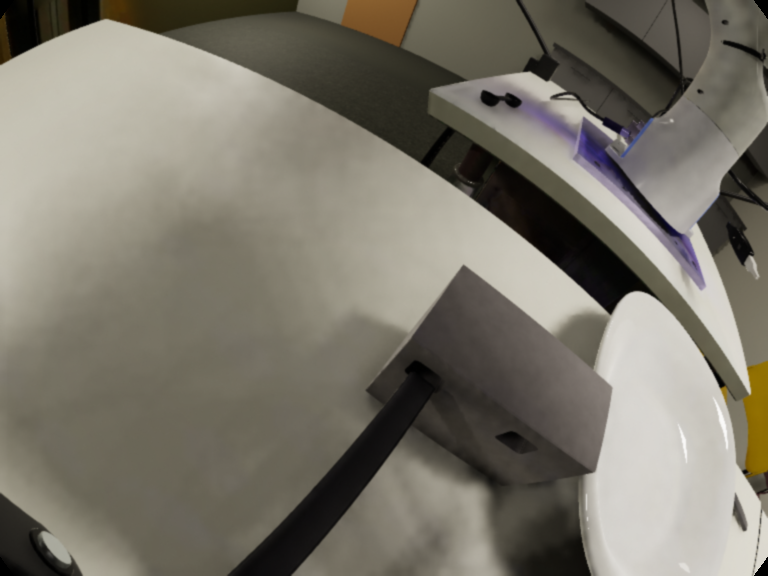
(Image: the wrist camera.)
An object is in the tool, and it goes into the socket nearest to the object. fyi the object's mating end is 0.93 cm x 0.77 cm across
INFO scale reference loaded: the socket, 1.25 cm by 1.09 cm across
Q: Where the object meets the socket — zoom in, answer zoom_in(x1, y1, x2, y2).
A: zoom_in(330, 320, 490, 480)
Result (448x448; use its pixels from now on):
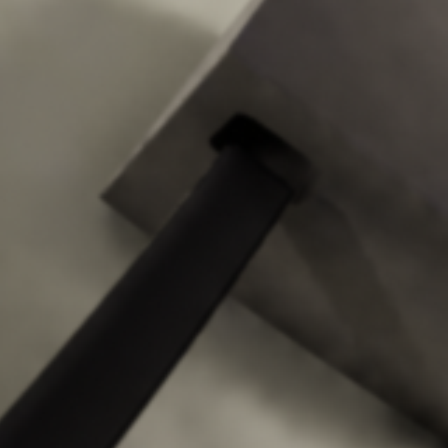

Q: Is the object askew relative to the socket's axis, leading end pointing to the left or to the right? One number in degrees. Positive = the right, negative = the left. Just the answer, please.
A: +2

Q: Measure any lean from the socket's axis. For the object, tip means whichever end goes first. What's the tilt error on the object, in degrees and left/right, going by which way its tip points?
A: 2° right

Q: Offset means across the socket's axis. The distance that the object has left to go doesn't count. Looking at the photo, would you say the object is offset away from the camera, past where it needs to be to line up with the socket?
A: No

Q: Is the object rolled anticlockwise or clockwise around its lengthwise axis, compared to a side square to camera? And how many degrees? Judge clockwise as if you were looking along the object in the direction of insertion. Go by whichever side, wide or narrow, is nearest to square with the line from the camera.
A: clockwise, 2°

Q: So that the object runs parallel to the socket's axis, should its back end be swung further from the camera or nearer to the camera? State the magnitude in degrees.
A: nearer, 2°

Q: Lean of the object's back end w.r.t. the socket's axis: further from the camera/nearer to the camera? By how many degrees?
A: further, 2°

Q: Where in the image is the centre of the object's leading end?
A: (256, 175)

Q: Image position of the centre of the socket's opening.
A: (268, 161)

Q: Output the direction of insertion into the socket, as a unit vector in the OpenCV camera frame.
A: [0.54, -0.59, 0.60]

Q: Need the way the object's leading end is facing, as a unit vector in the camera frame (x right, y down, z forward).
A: [0.58, -0.58, 0.57]

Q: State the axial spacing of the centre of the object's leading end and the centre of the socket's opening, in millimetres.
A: 3 mm

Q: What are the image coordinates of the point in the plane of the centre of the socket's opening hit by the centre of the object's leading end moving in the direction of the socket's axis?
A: (271, 152)

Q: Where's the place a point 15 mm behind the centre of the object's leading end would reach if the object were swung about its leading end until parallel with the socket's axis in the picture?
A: (178, 289)
